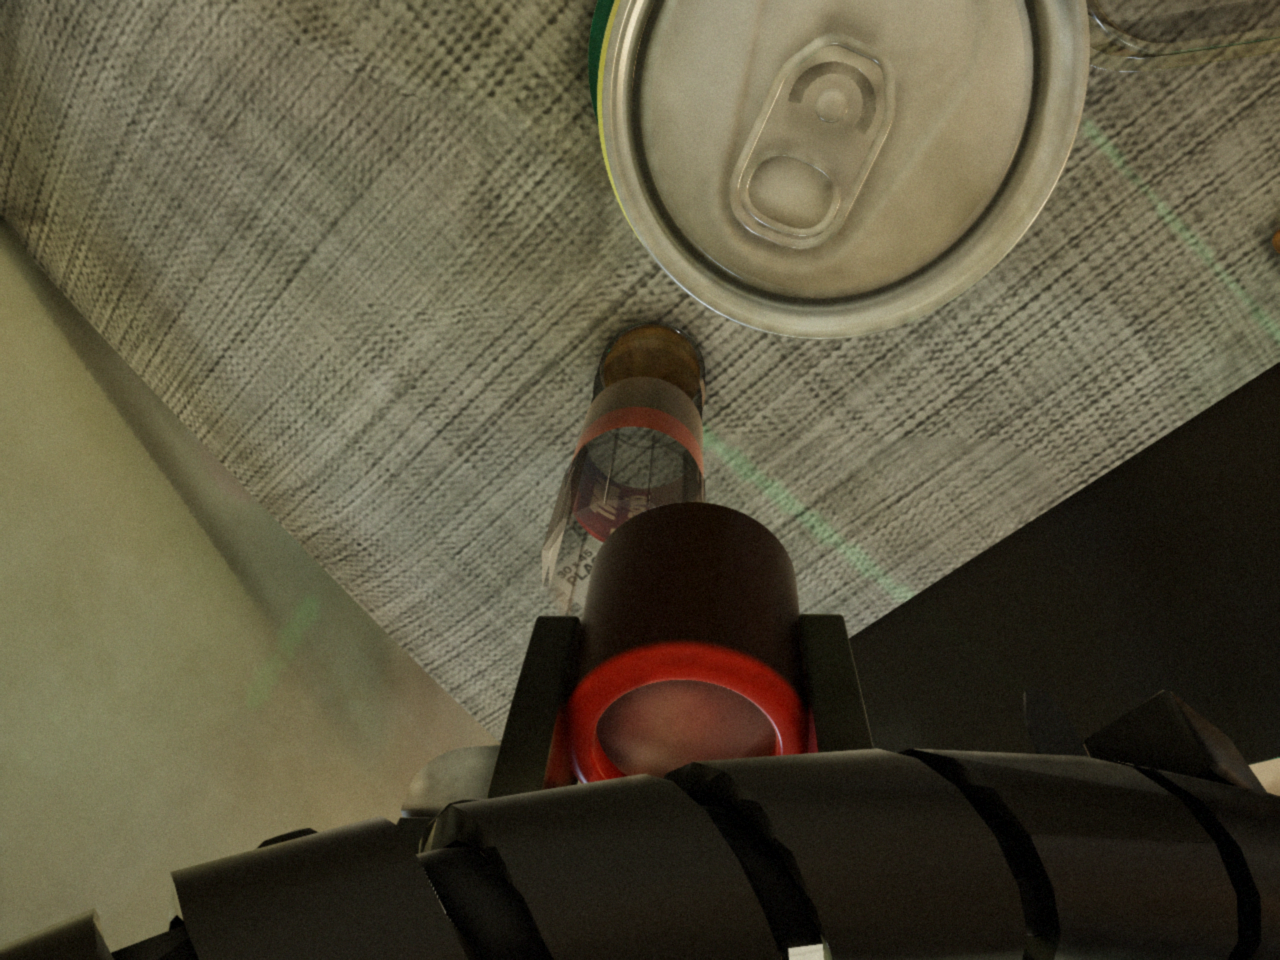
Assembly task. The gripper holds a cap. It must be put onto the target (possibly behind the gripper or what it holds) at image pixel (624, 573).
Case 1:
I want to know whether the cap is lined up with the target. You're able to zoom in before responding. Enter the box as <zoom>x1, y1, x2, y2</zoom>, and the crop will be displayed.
<zoom>510, 390, 1030, 910</zoom>
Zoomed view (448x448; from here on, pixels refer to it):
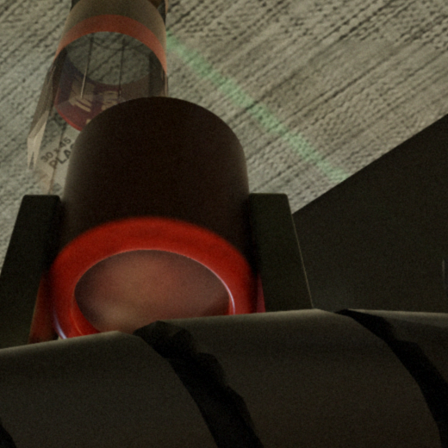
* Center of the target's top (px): (98, 157)
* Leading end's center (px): (157, 172)
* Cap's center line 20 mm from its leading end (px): (156, 235)
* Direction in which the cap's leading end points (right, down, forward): [0.06, -0.50, 0.87]
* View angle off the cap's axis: 37 degrees
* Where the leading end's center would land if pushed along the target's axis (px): (156, 155)
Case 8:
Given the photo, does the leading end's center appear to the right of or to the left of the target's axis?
Right
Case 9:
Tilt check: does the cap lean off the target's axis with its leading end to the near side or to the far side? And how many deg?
Near side, 4 degrees
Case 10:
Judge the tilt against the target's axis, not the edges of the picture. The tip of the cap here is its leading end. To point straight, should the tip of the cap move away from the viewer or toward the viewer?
away
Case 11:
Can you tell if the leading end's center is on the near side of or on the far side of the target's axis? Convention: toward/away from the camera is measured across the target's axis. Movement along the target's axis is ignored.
Near side
